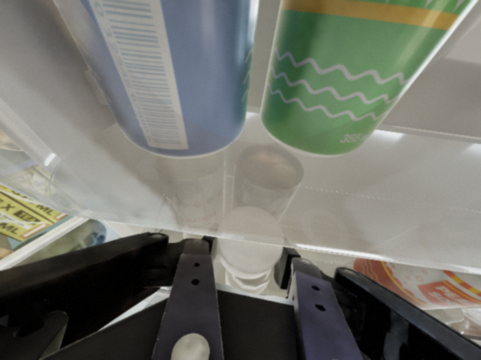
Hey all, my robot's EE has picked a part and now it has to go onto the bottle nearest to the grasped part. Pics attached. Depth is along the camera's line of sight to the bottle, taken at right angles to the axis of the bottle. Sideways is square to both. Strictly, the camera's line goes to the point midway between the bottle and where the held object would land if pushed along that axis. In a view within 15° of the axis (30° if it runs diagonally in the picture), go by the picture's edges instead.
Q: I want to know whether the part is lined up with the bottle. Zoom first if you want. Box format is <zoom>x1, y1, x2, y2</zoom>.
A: <zoom>180, 210, 290, 320</zoom>
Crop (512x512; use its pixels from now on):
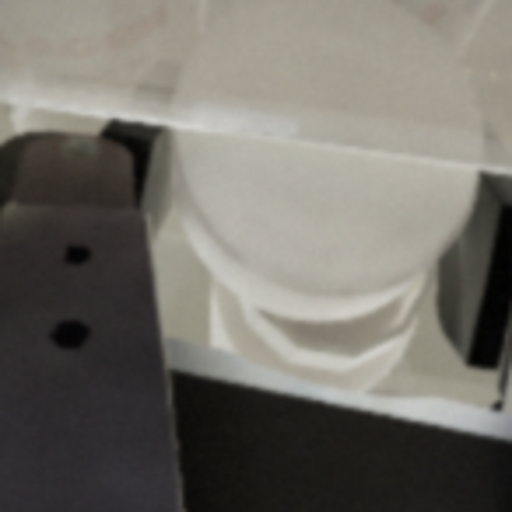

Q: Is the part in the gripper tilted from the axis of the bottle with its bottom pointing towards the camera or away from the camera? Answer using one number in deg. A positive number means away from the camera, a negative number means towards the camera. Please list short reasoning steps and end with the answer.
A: If it were straight, the part would be seen about 22° from end-on
It's seen about 19° from end-on
Its top leans 22 - 19 = 3° towards the camera, so its bottom points away from the camera
Final answer: 3
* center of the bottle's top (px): (335,236)
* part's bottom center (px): (313,158)
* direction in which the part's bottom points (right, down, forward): [-0.09, 0.63, 0.77]
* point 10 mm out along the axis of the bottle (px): (343,219)
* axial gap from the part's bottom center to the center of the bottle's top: 31.2 mm
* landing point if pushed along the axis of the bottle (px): (292,220)
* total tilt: 4 degrees
